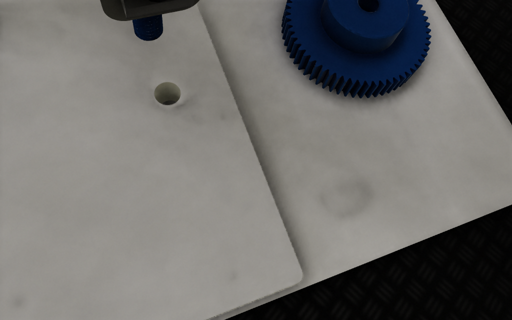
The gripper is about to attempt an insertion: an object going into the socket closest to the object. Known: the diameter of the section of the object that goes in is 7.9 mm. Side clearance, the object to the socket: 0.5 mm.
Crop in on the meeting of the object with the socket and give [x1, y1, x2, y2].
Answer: [90, 0, 240, 150]
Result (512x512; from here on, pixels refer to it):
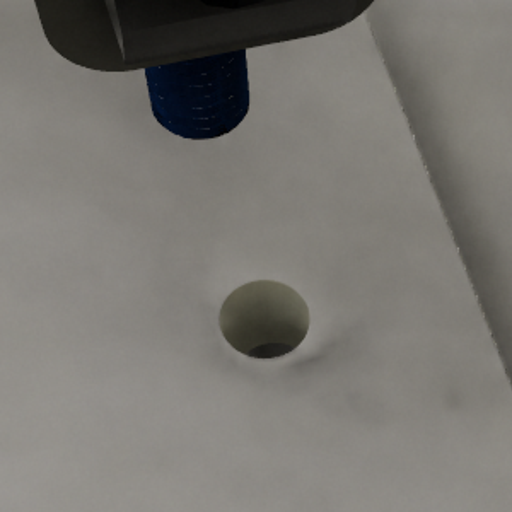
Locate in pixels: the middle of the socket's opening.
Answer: (264, 318)
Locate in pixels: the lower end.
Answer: (200, 101)
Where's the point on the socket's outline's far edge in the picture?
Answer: (258, 280)
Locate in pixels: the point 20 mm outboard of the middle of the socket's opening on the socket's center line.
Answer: (246, 206)
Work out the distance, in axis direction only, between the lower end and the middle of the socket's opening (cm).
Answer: 3.2 cm
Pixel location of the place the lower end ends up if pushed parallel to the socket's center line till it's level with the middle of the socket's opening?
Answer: (239, 301)
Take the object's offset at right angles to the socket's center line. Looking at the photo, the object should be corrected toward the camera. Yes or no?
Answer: Yes
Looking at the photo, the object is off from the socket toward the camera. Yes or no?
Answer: No
